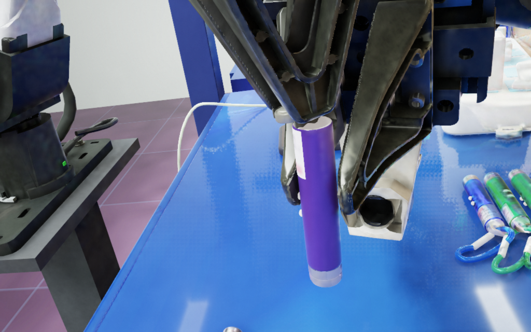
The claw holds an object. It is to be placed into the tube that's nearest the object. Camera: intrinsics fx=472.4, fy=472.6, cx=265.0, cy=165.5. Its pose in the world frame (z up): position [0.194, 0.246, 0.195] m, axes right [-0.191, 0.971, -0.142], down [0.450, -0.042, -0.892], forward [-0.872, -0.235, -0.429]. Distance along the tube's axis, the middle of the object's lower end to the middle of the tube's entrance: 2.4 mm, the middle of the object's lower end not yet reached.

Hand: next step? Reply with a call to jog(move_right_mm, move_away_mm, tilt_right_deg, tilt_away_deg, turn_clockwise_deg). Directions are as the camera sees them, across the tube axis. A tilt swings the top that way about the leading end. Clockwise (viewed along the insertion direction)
jog(6.9, -0.1, 4, -1, 0)
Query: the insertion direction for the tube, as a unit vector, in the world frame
[0.00, 0.00, -1.00]
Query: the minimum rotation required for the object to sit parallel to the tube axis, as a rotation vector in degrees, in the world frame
[-4, 0, 0]
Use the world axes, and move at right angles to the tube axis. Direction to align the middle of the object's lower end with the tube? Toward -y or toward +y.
+y
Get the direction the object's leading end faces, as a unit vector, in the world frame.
[0.00, 0.07, -1.00]
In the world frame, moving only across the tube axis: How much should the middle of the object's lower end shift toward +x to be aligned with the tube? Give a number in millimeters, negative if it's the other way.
-1.1
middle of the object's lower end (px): [289, 118]
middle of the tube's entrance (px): [312, 122]
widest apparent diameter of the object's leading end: 28 px
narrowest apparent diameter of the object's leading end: 9 px
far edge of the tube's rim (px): [311, 116]
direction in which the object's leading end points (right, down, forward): [0.21, 0.89, 0.41]
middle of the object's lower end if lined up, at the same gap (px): [311, 115]
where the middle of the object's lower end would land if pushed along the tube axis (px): [290, 125]
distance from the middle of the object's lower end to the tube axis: 6.9 mm
